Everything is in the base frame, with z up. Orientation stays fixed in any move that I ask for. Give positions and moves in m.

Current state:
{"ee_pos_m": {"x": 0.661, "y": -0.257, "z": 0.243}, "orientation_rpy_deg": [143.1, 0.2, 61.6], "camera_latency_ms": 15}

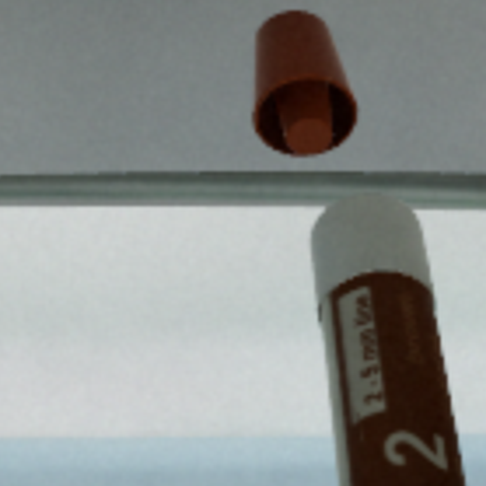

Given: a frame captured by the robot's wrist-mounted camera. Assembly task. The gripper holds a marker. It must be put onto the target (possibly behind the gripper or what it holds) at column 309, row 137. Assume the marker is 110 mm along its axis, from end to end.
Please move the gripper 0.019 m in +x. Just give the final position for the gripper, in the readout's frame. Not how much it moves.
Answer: {"x": 0.680, "y": -0.257, "z": 0.243}
